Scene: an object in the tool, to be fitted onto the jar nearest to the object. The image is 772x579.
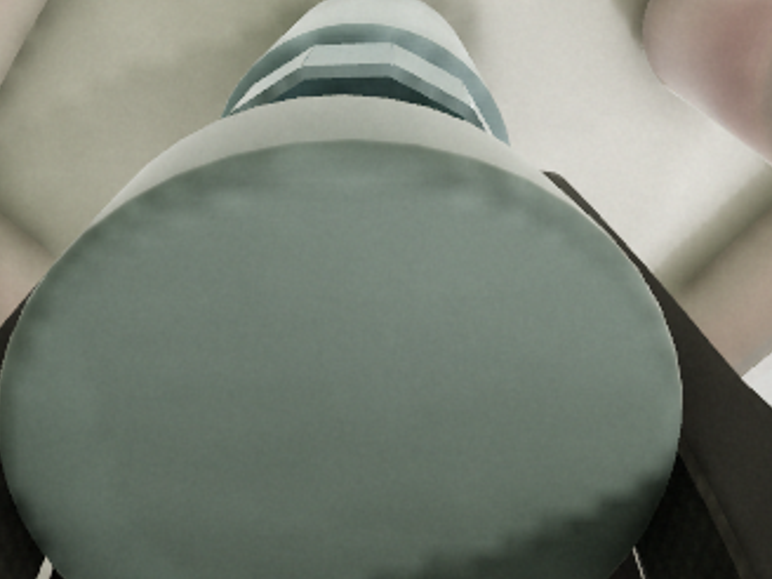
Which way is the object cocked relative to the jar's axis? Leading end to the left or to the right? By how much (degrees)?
left, 6°

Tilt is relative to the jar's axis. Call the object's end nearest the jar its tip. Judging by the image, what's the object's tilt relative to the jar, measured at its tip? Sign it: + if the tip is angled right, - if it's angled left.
-6°

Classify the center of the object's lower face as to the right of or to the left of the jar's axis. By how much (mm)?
right, 0.5 mm

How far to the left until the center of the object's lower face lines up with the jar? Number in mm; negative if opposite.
0.5

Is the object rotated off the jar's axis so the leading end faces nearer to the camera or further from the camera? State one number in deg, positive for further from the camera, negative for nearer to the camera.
6

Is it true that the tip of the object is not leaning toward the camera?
Yes

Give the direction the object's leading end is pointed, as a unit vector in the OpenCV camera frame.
[0.08, -0.41, 0.91]

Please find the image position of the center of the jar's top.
(354, 220)

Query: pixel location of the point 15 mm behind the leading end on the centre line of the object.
(340, 506)

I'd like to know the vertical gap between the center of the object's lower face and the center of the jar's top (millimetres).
26.6 mm

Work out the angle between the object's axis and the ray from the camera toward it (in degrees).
33°

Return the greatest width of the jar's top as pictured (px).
314 px

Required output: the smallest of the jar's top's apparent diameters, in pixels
285 px

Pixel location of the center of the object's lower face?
(337, 368)

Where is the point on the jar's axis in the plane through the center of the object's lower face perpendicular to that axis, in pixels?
(331, 366)
